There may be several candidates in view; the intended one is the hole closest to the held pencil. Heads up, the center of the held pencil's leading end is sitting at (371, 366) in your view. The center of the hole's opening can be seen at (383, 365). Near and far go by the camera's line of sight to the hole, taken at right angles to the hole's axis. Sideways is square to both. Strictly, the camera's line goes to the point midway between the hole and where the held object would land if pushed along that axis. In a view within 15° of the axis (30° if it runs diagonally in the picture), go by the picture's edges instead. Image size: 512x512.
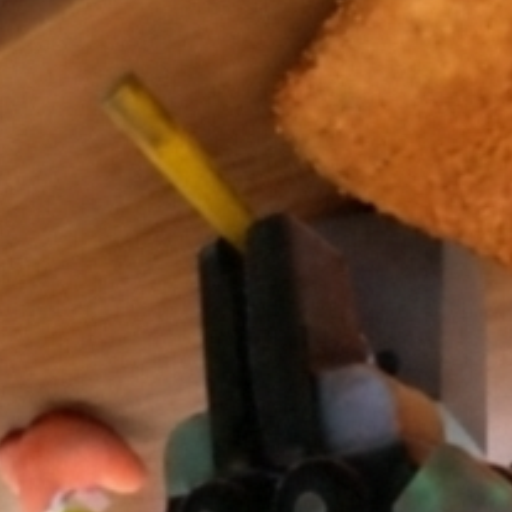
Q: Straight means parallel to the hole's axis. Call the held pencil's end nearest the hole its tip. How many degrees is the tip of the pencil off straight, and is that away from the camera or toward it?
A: 10°, toward the camera
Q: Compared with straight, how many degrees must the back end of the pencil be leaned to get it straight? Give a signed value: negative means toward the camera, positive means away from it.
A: -10°
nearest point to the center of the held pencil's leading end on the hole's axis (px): (369, 350)
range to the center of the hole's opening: 13.9 cm
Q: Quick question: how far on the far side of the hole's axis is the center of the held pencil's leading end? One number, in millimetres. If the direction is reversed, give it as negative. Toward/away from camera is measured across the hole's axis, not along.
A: -3
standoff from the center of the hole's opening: 7 mm
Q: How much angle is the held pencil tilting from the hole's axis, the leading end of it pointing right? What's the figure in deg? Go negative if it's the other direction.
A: 0
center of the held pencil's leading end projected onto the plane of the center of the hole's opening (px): (385, 381)
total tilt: 10°
